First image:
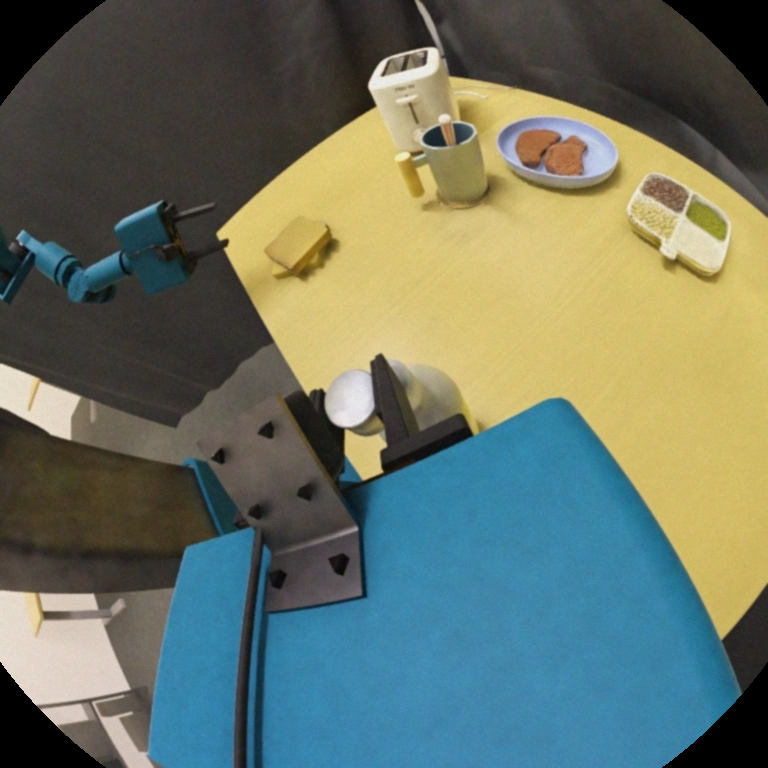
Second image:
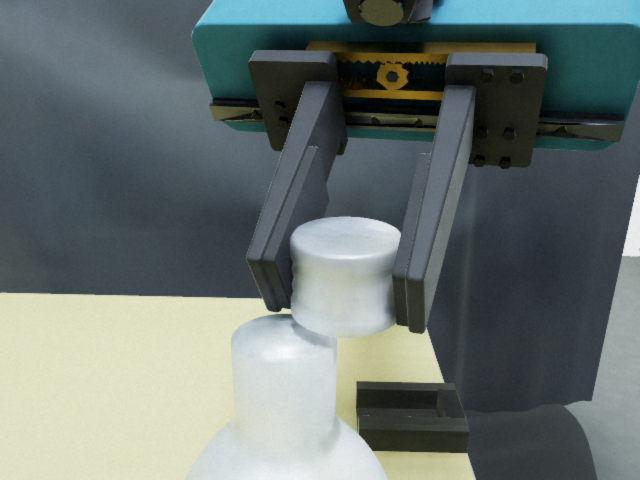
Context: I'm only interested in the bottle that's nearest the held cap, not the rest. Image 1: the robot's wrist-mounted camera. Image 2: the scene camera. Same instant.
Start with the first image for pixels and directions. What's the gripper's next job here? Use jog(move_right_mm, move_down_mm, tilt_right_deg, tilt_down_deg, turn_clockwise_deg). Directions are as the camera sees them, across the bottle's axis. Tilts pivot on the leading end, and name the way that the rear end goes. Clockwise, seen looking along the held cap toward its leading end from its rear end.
jog(8.1, -15.3, 1, 1, 0)
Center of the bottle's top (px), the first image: [386, 382]
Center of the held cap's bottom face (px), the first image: [369, 409]
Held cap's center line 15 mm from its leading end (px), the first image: [356, 401]
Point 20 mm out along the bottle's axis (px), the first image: [371, 369]
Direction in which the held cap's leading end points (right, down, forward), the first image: [0.37, 0.33, 0.87]
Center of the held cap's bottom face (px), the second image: [345, 312]
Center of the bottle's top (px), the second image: [284, 337]
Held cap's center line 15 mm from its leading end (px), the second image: [346, 260]
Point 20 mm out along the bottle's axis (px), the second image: [283, 264]
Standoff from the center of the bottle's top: 3.6 mm
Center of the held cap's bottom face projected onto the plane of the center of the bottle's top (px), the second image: [345, 325]
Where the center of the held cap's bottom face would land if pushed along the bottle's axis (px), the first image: [372, 411]
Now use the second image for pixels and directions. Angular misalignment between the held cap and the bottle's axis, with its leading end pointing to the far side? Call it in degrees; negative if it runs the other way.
2
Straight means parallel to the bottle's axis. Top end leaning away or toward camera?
toward
